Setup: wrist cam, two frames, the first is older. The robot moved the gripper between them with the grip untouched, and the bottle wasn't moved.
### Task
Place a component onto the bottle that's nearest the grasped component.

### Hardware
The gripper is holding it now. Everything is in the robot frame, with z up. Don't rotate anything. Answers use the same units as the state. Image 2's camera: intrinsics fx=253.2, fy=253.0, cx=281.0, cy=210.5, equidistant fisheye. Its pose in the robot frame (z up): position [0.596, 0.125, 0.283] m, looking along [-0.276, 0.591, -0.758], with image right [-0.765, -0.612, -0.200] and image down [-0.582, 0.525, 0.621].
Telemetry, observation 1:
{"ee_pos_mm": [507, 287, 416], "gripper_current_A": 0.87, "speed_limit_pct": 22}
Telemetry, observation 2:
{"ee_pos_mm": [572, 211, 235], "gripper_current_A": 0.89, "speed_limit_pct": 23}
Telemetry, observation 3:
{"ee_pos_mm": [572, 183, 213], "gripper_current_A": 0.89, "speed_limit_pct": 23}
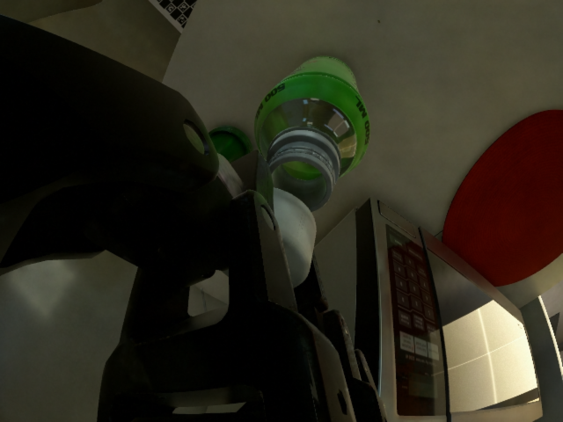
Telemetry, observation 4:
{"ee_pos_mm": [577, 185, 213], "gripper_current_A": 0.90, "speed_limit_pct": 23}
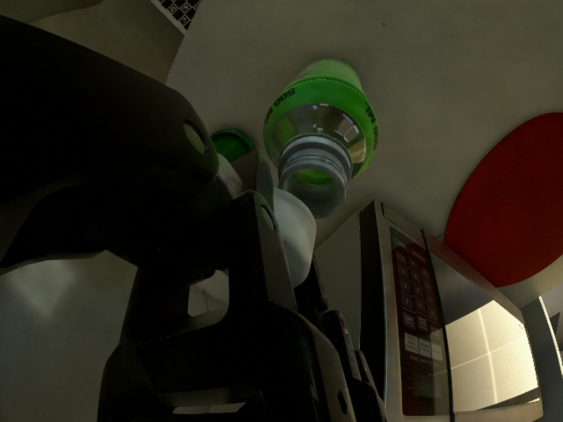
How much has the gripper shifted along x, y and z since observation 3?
[5, 2, 0]

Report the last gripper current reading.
0.90 A
